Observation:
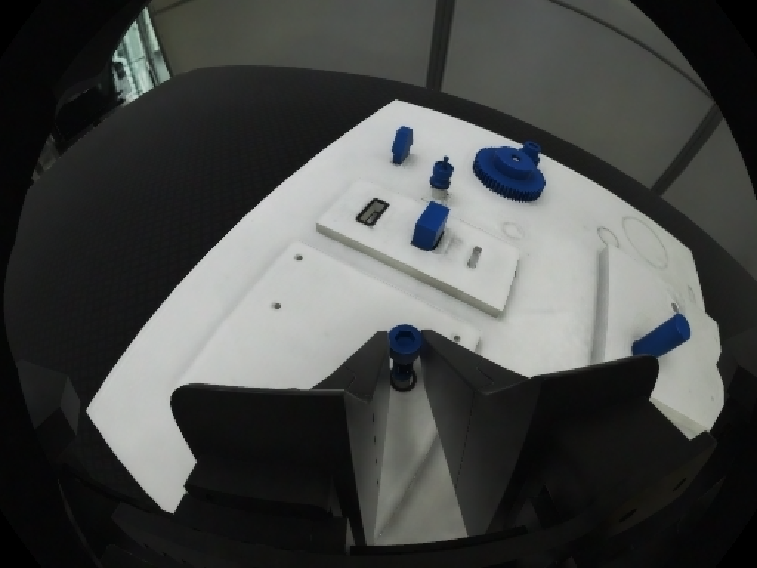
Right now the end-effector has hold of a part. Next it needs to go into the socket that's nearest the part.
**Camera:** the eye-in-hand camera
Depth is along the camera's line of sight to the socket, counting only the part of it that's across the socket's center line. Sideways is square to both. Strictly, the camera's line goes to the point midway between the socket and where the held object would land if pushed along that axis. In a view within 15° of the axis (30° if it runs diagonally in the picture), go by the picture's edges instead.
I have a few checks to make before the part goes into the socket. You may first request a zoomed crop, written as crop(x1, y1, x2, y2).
crop(320, 280, 470, 430)
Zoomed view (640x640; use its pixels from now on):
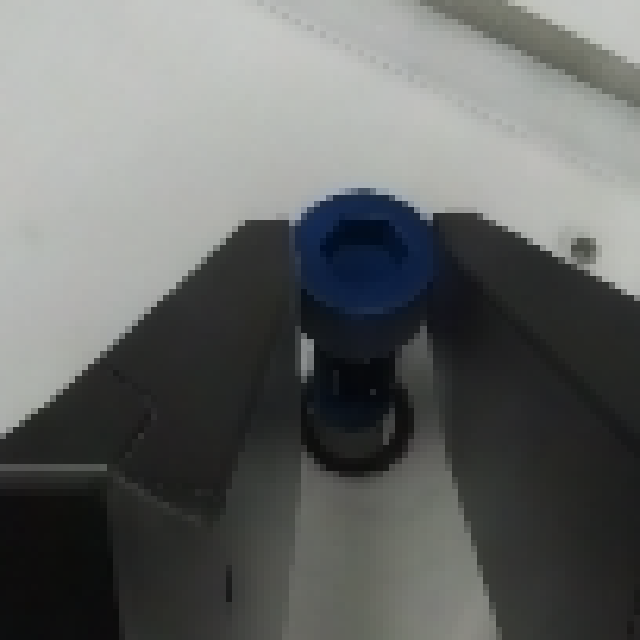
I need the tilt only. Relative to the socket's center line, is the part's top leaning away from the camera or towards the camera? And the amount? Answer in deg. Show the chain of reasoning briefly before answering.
Bottom at (351, 397)
20 mm back along its center line: (360, 297)
If it were straight, that would be at (382, 335)
The difference has a component of 25.7 px away from the camera
At about 10.66 px/mm, that's 25.7 / 10.66 = 2.4 mm
Its top leans asin(2.4 / 20) = 7° that way, so its bottom points towards the camera
Final answer: away, 7 degrees
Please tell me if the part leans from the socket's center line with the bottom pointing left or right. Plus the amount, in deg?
right, 9 degrees
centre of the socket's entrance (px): (353, 416)
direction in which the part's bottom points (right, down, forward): [0.03, 0.68, 0.73]
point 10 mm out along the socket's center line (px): (367, 389)
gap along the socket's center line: 1.4 mm
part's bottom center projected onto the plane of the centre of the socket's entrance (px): (349, 401)
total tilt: 12 degrees
